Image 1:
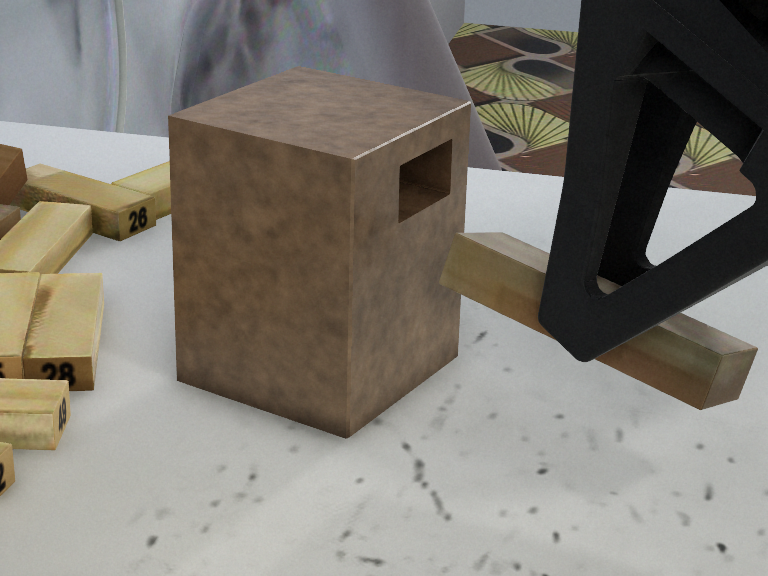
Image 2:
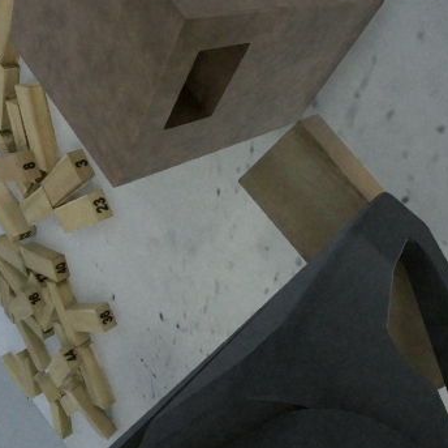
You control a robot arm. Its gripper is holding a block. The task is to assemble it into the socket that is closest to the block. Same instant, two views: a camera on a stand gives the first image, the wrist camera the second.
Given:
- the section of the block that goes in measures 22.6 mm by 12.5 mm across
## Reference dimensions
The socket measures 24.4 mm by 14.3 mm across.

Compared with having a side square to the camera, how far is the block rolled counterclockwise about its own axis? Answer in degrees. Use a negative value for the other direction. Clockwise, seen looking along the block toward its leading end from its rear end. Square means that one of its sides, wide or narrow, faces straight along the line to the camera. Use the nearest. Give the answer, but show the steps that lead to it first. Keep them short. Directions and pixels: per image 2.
Across its leading end, its midline runs from (248, 174) to (309, 115)
Square to the camera, that would run from (241, 177) to (313, 116)
So it's rolled about 26° counterclockwise
So: +26
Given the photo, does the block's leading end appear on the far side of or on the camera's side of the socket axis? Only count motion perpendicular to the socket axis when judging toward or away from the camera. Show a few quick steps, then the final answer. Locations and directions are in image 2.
Image 2: leading end at (277, 146), socket at (205, 87)
Image 1: leading end at (470, 256), socket at (425, 180)
Let g be the gap along the axis, d the offset away from image 2's camera, and s the offset to the right in image 2
s ≈ 4.3 mm
In image 2 it looks 21.1 mm out along the axis: 0.89 g + 0.46 d - 0.01 s = 21.1
In image 1 it looks 14.7 mm across the axis (down is positive): 0.93 d + 0.36 s = 14.7
Solving: g = 16.4 mm, d = 14.1 mm
So: Far side
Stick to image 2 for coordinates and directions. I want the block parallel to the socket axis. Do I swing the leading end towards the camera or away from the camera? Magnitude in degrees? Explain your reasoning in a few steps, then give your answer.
If it were straight, the block would be seen about 73° from end-on
It's seen about 82° from end-on
Its rear end leans 82 - 73 = 9° away from the camera, so its leading end points towards the camera
So: Away, 9 degrees
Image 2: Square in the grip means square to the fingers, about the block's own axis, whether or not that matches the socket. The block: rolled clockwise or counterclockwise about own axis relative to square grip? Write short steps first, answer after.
Across its leading end, its midline runs from (248, 174) to (309, 115)
Square in the fingers, that would run from (250, 173) to (307, 116)
So it's rolled about 6° clockwise
So: Clockwise
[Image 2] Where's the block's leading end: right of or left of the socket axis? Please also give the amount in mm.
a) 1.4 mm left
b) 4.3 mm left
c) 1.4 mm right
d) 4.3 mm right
d
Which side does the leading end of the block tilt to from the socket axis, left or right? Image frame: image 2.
Left
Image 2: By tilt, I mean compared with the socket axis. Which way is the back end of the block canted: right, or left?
It's canted right.
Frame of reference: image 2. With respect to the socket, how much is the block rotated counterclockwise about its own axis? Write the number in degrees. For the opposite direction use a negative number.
-17
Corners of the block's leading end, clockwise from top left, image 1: (454, 232), (502, 231), (485, 280), (436, 283)
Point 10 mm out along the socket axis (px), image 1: (462, 189)
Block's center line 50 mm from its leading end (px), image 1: (660, 344)
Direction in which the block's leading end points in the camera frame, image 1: [-0.78, -0.39, 0.49]
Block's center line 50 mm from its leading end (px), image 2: (414, 306)
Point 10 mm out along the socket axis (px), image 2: (232, 120)
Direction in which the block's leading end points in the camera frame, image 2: [-0.65, -0.76, 0.05]
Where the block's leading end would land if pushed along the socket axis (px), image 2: (237, 97)
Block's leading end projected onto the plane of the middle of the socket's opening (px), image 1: (409, 240)
